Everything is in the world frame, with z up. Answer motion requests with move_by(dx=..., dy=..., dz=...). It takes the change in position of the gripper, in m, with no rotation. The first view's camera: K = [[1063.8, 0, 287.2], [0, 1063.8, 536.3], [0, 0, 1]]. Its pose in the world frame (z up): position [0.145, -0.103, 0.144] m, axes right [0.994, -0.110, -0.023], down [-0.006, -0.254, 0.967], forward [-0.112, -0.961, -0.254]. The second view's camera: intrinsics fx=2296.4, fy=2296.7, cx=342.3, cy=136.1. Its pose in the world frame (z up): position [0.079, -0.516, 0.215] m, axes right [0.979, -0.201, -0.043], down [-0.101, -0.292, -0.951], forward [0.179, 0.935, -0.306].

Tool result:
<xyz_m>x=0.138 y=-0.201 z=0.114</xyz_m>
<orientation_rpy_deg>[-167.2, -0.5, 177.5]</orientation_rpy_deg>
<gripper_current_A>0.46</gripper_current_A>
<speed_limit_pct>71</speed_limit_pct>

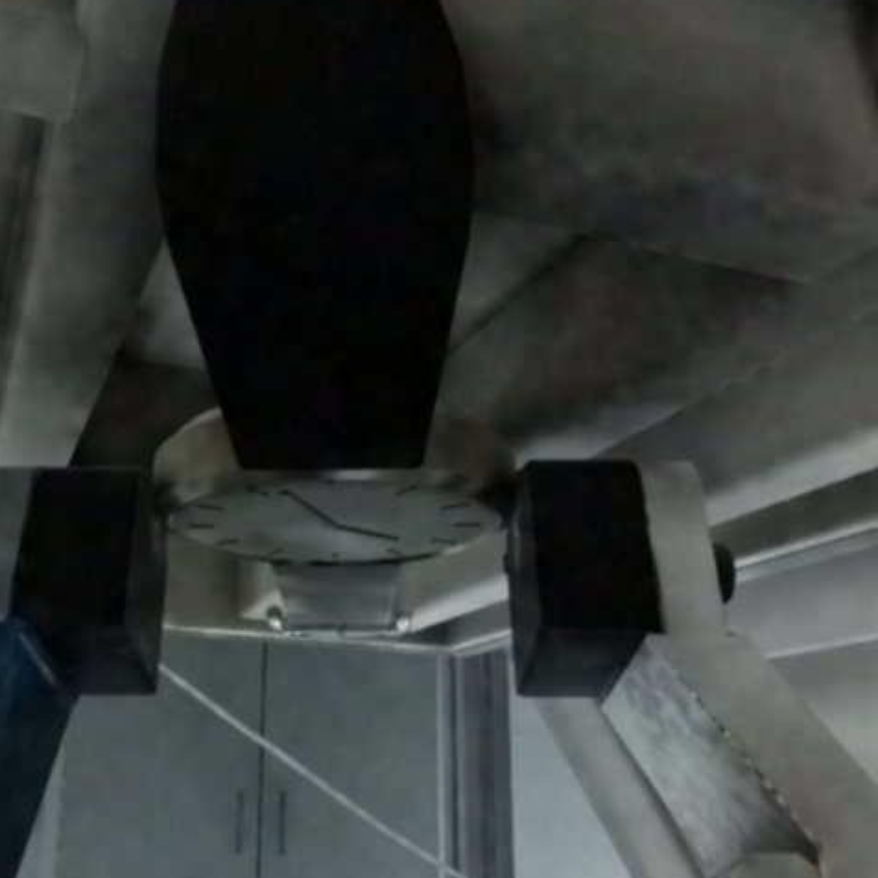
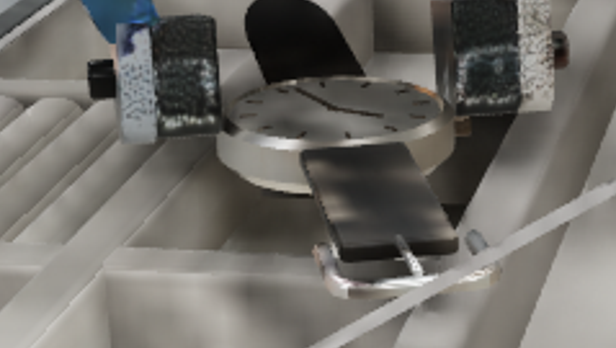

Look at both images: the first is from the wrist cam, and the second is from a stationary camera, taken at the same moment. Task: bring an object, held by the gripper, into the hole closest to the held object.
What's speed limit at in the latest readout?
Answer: 71%

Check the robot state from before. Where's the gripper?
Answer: x=0.138 y=-0.201 z=0.114
